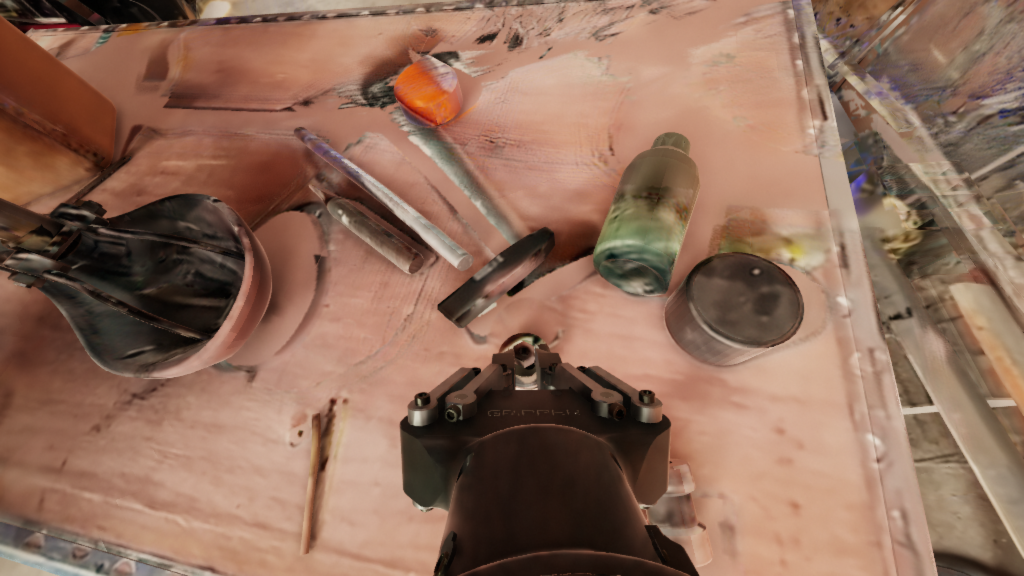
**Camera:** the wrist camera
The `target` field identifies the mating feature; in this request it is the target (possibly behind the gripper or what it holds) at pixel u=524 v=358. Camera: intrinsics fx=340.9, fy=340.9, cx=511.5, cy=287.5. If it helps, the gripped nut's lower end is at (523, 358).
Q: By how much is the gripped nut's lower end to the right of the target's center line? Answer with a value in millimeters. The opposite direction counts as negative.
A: 0
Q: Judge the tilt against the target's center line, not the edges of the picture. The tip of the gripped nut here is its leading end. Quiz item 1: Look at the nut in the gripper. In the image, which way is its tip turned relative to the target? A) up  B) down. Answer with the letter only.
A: B
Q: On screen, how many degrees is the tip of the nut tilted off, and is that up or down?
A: 14.9°, down
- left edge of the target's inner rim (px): (505, 359)
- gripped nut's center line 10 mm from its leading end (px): (523, 350)
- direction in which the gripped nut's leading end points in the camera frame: [0.01, 0.63, 0.77]
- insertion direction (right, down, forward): [0.11, 0.41, 0.90]
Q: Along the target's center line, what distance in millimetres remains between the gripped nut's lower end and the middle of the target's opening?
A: Hard to tell when looking along the axis: probably 0 to 9 mm. A look from the side would help.
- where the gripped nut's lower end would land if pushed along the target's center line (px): (523, 358)
